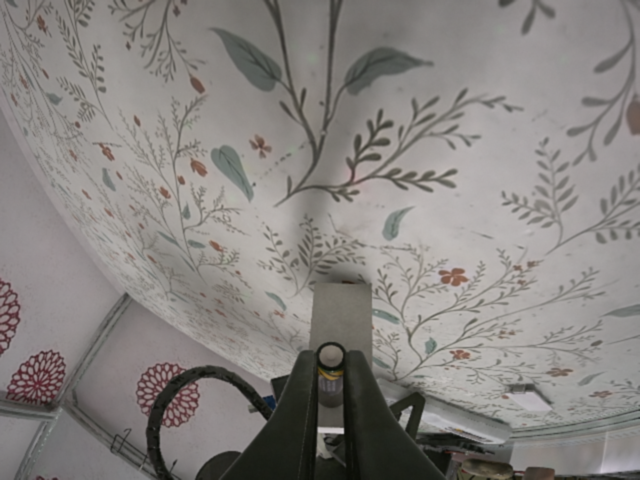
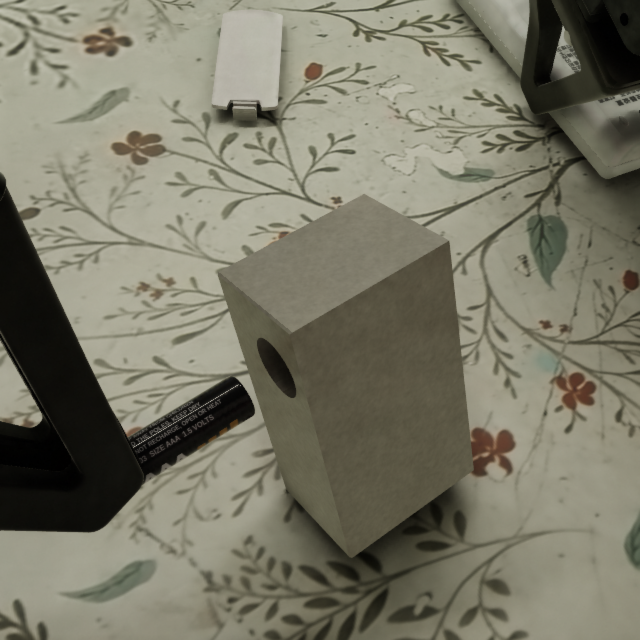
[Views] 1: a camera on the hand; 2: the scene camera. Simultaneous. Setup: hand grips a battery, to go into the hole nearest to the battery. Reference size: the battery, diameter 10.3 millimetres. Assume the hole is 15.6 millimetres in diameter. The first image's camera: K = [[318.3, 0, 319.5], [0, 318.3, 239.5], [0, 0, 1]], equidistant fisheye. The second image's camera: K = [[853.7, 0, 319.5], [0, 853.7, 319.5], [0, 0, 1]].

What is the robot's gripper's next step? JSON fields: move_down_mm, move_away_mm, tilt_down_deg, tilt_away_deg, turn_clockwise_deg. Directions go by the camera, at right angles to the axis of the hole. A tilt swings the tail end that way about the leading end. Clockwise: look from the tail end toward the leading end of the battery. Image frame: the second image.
{"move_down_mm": -1.3, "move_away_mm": -0.9, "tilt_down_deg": 0, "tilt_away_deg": 0, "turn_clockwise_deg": 0}
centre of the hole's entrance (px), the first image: [331, 391]
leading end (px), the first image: [331, 384]
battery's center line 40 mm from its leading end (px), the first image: [331, 358]
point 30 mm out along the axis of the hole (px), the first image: [331, 377]
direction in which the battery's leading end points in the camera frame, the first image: [0.03, 0.62, 0.78]
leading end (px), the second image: [244, 394]
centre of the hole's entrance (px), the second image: [276, 368]
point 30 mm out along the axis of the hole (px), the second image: [159, 437]
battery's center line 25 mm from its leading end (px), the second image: [145, 454]
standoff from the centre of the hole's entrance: 9 mm
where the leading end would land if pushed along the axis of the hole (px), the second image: [278, 373]
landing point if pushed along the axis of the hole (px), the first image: [331, 388]

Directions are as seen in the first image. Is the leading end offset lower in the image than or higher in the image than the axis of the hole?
higher

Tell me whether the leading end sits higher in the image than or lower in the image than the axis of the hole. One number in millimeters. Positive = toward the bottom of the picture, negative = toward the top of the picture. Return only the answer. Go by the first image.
-2
